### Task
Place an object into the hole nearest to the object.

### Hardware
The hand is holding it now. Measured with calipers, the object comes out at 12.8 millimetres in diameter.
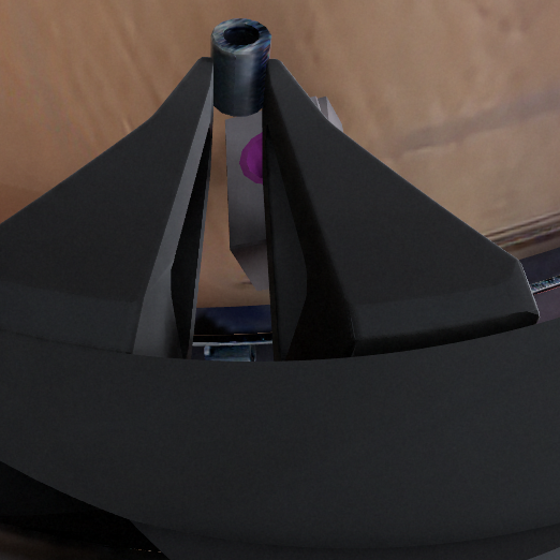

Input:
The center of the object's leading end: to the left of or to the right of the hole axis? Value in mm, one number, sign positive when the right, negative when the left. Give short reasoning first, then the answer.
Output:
Leading end at (238, 98), hole at (277, 154)
Gap along the axis ≈ 20.1 mm
Pushed straight in, it lands at (261, 154)
Its miss has a component of 14.6 px to the left
Scale that way ≈ 4.0 px/mm
Offset = 14.6 / 4.0 = 3.6 mm
Final answer: -3.6
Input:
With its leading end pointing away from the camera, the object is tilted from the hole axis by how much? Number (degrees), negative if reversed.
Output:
6
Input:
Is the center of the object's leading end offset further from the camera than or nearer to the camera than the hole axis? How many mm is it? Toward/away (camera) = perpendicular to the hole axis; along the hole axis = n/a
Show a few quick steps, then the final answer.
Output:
Leading end at (238, 98), hole at (277, 154)
Gap along the axis ≈ 20.1 mm
Pushed straight in, it lands at (261, 154)
Its miss has a component of 5.3 px further from the camera
Scale that way ≈ 2.81 px/mm
Offset = 5.3 / 2.81 = 1.9 mm
Final answer: 1.9 mm further
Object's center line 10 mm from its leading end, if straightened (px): (225, 66)
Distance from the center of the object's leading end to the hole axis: 4.1 mm
